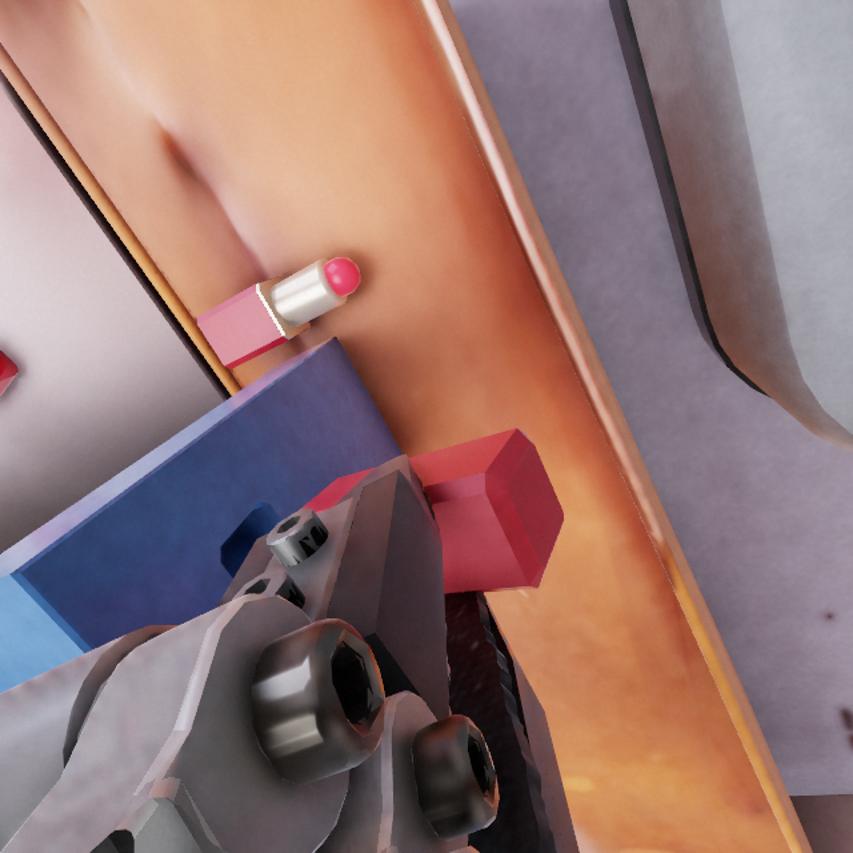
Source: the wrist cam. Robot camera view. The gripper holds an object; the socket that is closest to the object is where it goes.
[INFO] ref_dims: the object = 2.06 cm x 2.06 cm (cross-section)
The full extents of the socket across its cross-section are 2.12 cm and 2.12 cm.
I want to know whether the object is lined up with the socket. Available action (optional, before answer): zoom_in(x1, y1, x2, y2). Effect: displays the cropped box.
zoom_in(120, 350, 570, 800)
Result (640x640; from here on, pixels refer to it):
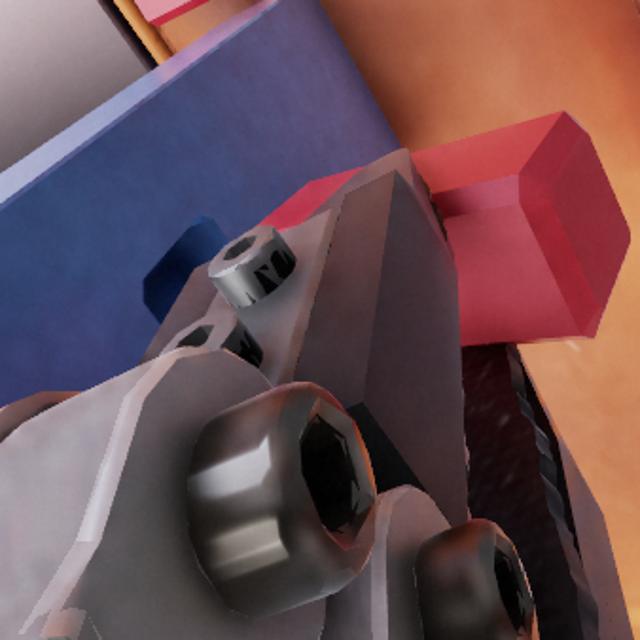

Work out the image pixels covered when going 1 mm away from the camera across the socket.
4.5

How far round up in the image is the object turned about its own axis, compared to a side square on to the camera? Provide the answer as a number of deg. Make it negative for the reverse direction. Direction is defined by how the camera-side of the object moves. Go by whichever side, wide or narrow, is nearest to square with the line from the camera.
-27

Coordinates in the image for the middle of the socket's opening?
(210, 296)

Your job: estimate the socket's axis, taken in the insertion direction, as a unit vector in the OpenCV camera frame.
[-0.87, 0.34, 0.35]

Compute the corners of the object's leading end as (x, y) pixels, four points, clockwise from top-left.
(230, 247), (317, 174), (375, 283), (300, 370)

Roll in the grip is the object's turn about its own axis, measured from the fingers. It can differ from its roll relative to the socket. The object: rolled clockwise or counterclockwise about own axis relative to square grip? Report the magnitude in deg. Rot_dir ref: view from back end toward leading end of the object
clockwise, 7 deg

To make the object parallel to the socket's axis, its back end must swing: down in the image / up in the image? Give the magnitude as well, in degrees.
up, 5 deg

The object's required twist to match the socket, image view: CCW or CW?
CCW

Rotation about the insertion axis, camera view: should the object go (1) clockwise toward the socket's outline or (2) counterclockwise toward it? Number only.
2

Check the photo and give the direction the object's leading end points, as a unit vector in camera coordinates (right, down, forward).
[-0.79, 0.25, 0.56]

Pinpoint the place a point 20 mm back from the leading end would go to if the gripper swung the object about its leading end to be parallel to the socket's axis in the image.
(425, 230)

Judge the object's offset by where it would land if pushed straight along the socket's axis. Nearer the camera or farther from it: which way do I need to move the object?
Farther from it.

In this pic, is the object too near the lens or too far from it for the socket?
Too near

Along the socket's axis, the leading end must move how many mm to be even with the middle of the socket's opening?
20.2 mm

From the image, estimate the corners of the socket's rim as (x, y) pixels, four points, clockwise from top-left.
(205, 207), (271, 302), (215, 396), (133, 289)

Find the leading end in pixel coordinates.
(309, 267)

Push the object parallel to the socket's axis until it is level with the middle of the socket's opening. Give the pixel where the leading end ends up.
(207, 299)

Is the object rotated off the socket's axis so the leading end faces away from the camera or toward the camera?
away

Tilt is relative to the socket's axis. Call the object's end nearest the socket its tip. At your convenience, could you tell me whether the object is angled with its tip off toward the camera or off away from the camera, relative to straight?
Away

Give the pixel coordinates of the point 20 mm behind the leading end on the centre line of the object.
(413, 248)
